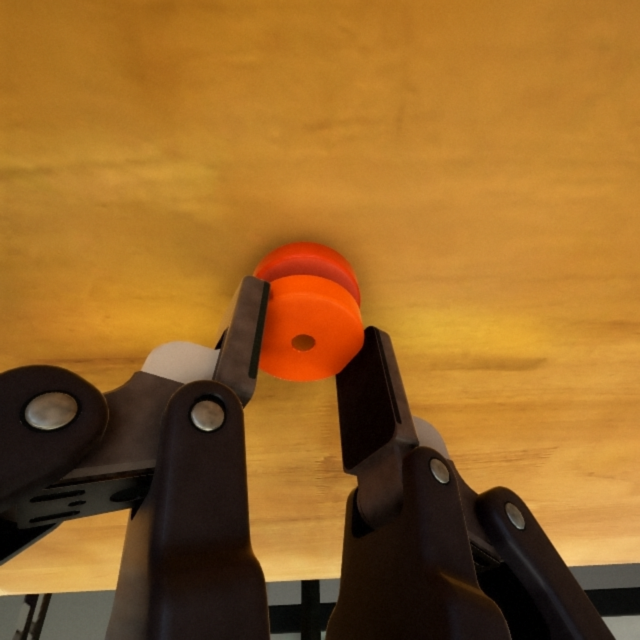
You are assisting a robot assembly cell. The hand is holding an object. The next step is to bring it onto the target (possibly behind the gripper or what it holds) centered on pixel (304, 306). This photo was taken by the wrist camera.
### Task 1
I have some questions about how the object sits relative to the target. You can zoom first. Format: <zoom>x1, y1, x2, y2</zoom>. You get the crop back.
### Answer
<zoom>210, 200, 440, 430</zoom>
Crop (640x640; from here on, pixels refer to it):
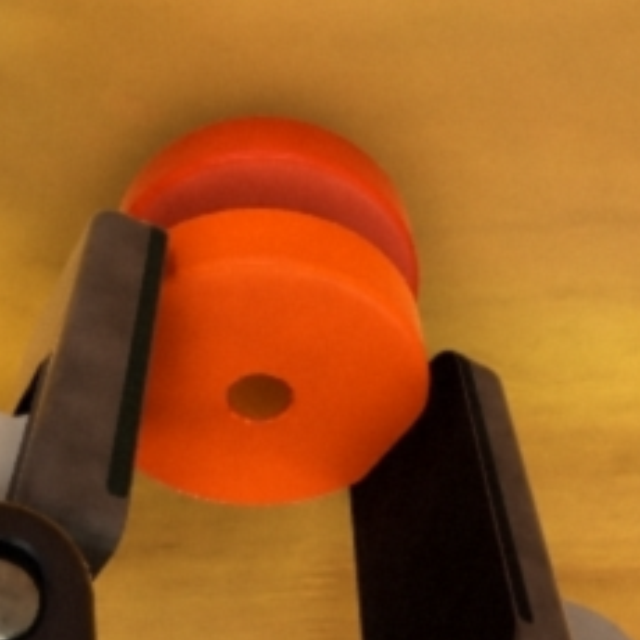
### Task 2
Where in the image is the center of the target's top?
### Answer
x=263, y=295
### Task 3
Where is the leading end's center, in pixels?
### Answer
x=259, y=340
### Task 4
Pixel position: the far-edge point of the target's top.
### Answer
x=262, y=412
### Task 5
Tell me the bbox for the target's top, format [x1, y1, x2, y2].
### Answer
[105, 150, 419, 412]
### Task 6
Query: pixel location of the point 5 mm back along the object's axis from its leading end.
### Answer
x=259, y=369
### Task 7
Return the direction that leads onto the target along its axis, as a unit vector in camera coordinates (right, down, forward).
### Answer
[-0.03, -0.61, 0.79]
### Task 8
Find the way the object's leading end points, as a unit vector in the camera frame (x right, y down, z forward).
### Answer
[-0.03, -0.65, 0.76]
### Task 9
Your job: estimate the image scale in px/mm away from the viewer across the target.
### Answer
7.0
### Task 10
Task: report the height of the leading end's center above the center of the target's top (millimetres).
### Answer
4
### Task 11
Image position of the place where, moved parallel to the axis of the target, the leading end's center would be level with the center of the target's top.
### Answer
x=259, y=317
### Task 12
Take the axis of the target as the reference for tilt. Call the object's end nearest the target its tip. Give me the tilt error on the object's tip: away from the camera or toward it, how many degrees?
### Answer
Toward the camera, 3°
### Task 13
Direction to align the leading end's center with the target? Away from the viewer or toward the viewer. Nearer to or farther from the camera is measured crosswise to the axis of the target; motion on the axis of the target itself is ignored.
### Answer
Toward
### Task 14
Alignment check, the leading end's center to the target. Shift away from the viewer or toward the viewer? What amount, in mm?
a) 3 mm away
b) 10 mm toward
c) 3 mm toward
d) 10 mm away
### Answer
c
